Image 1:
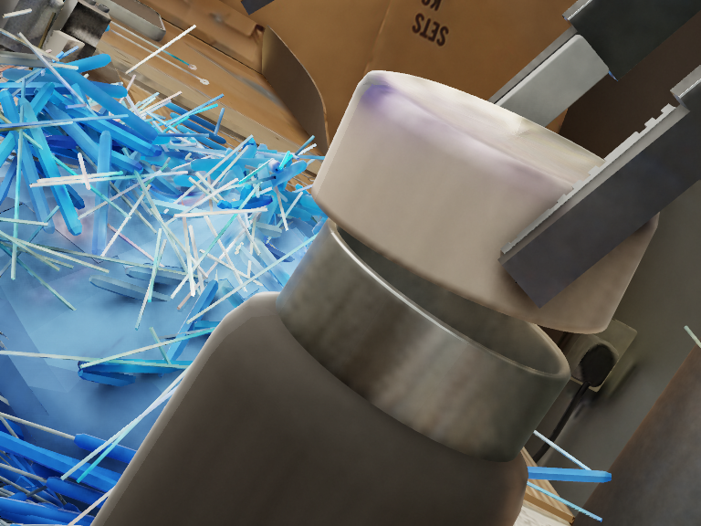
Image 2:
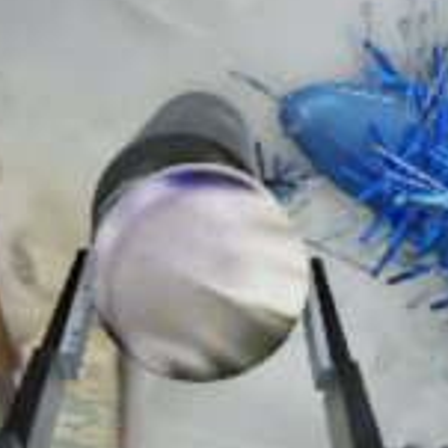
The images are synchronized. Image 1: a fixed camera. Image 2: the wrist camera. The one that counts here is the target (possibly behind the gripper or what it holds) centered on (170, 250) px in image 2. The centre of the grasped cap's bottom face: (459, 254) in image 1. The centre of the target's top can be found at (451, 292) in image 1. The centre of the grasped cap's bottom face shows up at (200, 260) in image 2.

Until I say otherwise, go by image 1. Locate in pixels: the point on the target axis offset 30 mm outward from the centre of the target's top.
(532, 170)
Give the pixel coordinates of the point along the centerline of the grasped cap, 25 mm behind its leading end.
(510, 147)
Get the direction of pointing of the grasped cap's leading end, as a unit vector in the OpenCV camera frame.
[-0.40, 0.88, 0.24]
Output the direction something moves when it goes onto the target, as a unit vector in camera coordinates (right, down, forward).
[-0.53, 0.82, 0.21]
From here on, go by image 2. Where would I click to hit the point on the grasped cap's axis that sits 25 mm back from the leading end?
(197, 281)
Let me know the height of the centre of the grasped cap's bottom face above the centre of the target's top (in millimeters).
5.6 mm
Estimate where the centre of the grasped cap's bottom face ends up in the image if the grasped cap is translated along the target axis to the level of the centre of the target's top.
(200, 253)
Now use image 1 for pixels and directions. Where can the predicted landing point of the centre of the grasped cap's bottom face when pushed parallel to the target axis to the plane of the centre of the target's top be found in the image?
(445, 276)
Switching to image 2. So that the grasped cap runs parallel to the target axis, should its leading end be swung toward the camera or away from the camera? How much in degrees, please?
toward, 8 degrees
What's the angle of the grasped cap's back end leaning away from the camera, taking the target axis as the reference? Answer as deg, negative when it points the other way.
-8
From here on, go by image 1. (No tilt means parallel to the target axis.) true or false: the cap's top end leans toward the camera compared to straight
true
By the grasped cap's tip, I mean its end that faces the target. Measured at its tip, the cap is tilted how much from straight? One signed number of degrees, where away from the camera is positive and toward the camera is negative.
+2°
